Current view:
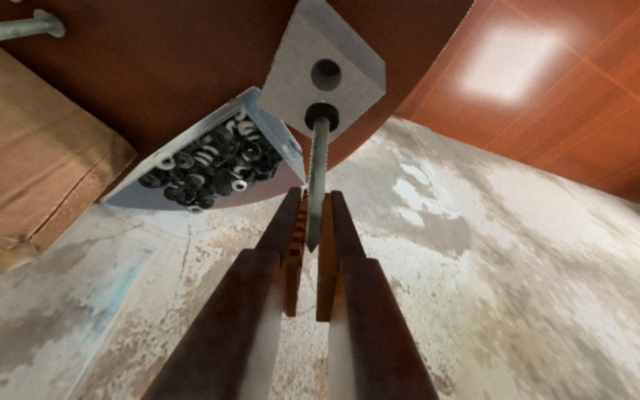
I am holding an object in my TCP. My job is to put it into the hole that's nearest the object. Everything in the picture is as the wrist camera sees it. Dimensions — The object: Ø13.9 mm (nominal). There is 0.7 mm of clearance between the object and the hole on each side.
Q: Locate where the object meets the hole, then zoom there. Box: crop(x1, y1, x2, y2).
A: crop(170, 0, 410, 240)
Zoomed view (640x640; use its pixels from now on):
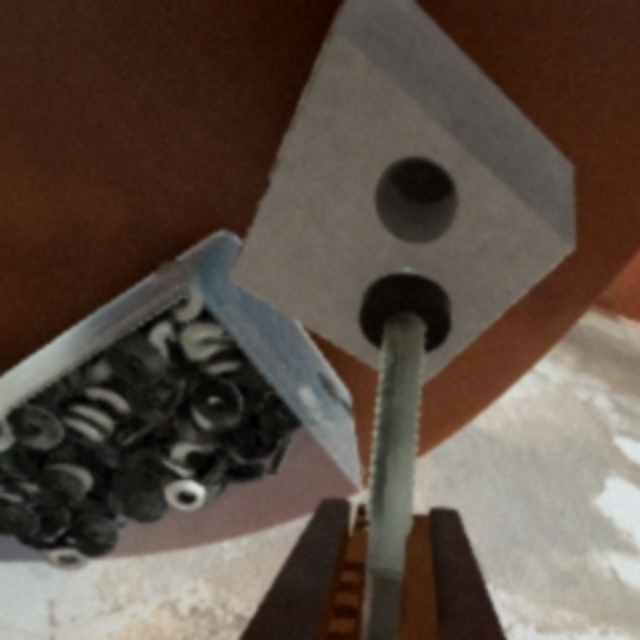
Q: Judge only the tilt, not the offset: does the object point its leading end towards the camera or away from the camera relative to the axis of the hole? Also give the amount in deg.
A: 7° towards
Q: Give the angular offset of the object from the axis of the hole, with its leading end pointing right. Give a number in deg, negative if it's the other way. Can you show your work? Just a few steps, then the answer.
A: Leading end at (407, 290)
50 mm back along its center line: (381, 614)
If it were straight, that would be at (346, 596)
The difference has a component of 39.9 px right
At about 8.78 px/mm, that's 39.9 / 8.78 = 4.5 mm
Its back end leans asin(4.5 / 50) = 5° that way, so its leading end points left
Answer: -5
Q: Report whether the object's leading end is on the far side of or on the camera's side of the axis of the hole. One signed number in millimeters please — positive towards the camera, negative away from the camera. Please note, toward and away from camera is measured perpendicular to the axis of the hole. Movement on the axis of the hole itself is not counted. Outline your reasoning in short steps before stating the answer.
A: Leading end at (407, 290), hole at (415, 203)
Gap along the axis ≈ 27.4 mm
Pushed straight in, it lands at (428, 188)
Its miss has a component of 17.5 px towards the camera
Scale that way ≈ 5.78 px/mm
Offset = 17.5 / 5.78 = 3.0 mm
Answer: +3.0
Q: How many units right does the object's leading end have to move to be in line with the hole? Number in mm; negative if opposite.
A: -1.6
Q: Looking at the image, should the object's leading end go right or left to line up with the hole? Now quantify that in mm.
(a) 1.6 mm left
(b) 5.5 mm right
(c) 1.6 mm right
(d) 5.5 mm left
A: a
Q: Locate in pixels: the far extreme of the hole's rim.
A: (408, 242)
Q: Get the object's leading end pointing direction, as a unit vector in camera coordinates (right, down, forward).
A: [0.07, -0.94, 0.34]
